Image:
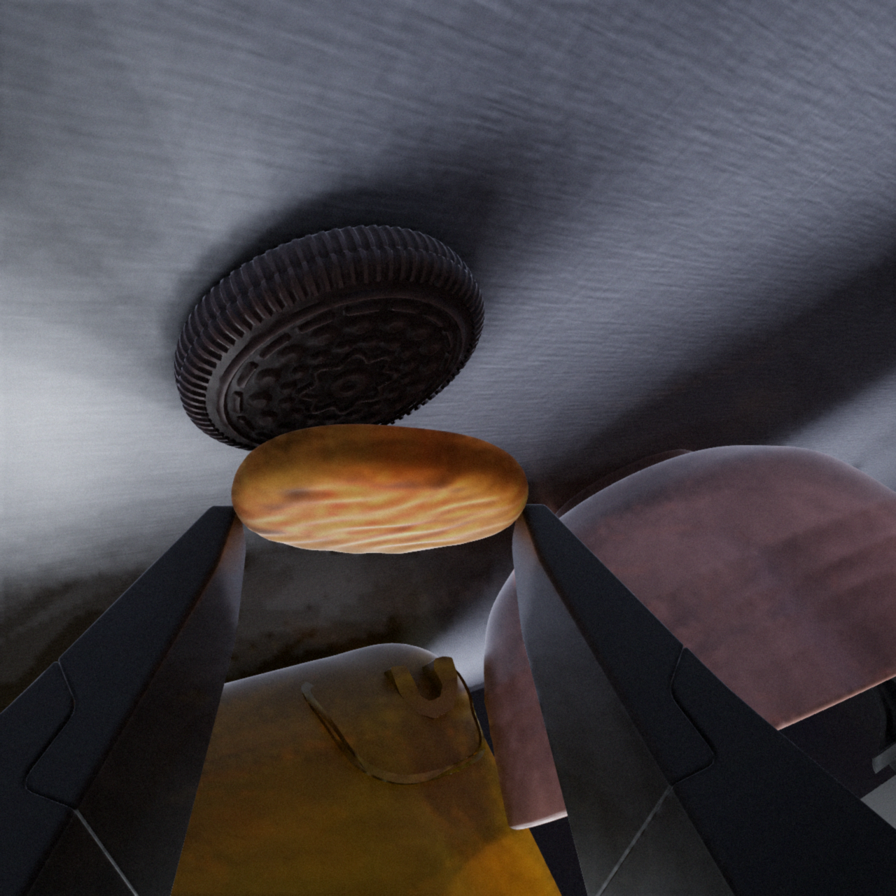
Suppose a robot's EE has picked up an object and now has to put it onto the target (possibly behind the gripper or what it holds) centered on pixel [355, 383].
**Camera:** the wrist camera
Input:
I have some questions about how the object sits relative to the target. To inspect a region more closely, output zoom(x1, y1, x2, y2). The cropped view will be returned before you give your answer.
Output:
zoom(110, 180, 640, 710)
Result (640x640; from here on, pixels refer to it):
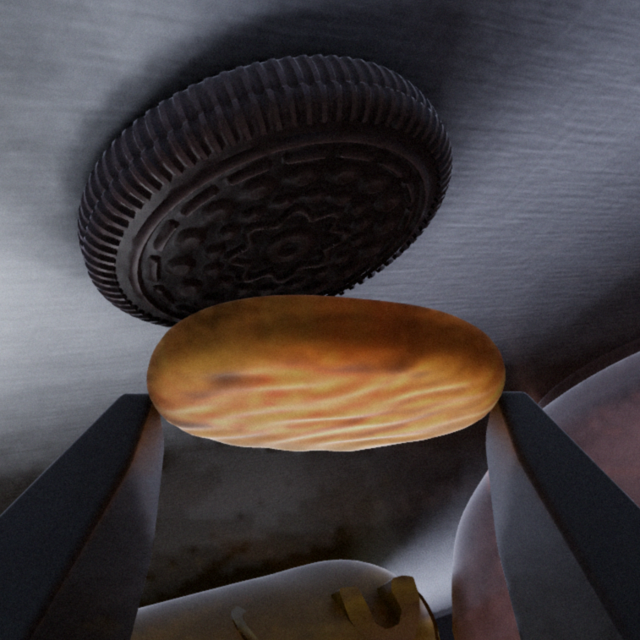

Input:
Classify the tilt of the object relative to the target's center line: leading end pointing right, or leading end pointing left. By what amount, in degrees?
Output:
right, 20°

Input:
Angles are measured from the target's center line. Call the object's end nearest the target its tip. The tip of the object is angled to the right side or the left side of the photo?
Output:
It is angled to the right side.

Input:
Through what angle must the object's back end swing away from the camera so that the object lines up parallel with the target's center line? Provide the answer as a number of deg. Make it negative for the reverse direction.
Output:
-1

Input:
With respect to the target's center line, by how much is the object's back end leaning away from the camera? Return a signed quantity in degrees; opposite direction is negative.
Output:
1

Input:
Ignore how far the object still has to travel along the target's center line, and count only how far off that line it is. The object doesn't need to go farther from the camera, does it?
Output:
No, it doesn't.

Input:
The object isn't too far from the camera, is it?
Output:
Yes, it is.
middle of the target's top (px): (297, 245)
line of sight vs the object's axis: 70°
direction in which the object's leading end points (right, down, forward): [-0.04, -0.93, 0.38]
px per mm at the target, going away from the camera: 4.4
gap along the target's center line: 9.1 mm
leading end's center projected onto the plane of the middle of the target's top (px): (301, 297)
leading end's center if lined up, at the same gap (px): (324, 311)
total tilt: 21°
